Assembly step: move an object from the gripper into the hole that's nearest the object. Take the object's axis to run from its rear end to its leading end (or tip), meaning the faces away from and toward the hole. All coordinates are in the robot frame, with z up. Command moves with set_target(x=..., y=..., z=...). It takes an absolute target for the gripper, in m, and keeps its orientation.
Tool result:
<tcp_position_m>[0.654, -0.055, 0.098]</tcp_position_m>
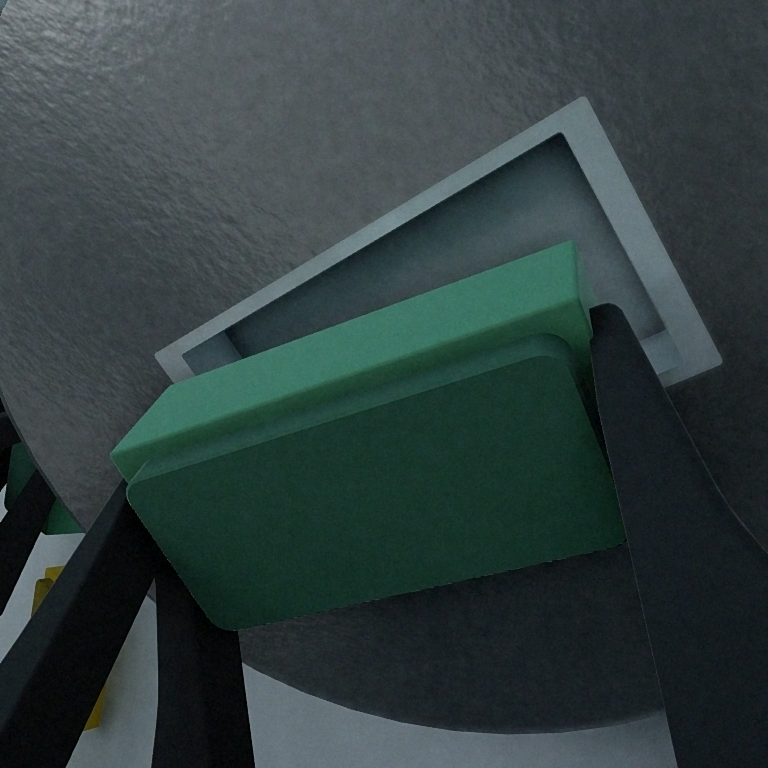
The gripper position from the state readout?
[0.654, -0.055, 0.098]
